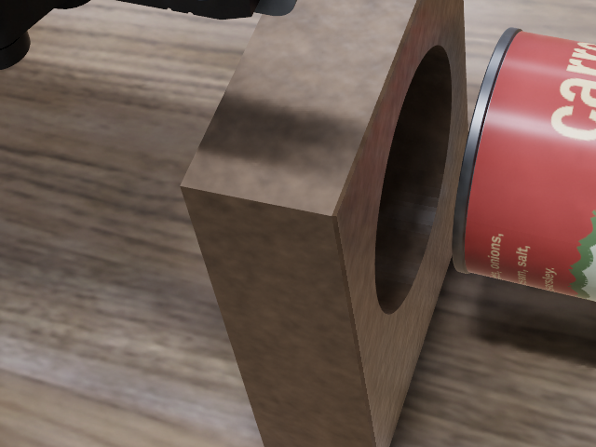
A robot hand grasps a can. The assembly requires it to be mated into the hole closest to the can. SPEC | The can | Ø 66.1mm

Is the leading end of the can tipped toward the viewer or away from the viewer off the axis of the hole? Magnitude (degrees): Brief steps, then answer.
If it were straight, the can would be seen about 81° from end-on
It's seen about 81° from end-on
Its tail end leans 81 - 81 = 0°
Answer: 0 degrees
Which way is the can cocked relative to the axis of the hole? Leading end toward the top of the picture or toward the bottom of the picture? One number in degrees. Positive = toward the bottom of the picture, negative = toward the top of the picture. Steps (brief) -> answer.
Leading end at (485, 150)
20 mm back along its center line: (559, 165)
If it were straight, that would be at (559, 163)
The difference has a component of 2.0 px toward the bottom of the picture
At about 3.83 px/mm, that's 2.0 / 3.83 = 0.5 mm
Its tail end leans asin(0.5 / 20) = 1° that way, so its leading end points toward the top of the picture
Answer: -1
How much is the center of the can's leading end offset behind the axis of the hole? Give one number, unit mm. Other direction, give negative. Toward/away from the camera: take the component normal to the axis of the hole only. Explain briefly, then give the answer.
Leading end at (485, 150), hole at (415, 180)
Gap along the axis ≈ 10.5 mm
Pushed straight in, it lands at (446, 143)
Its miss has a component of 23.1 px away from the viewer
Scale that way ≈ 0.78 px/mm
Offset = 23.1 / 0.78 = 29.6 mm
Answer: 29.6
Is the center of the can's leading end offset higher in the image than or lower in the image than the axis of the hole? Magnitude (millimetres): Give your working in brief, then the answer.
Leading end at (485, 150), hole at (415, 180)
Gap along the axis ≈ 10.5 mm
Pushed straight in, it lands at (446, 143)
Its miss has a component of 42.2 px toward the top of the picture
Scale that way ≈ 3.88 px/mm
Offset = 42.2 / 3.88 = 10.9 mm
Answer: 10.9 mm higher
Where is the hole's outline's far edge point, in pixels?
(441, 183)
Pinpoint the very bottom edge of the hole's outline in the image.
(390, 314)
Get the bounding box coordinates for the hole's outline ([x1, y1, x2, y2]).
[374, 45, 451, 314]
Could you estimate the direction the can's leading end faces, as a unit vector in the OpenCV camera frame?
[-0.94, -0.22, 0.27]
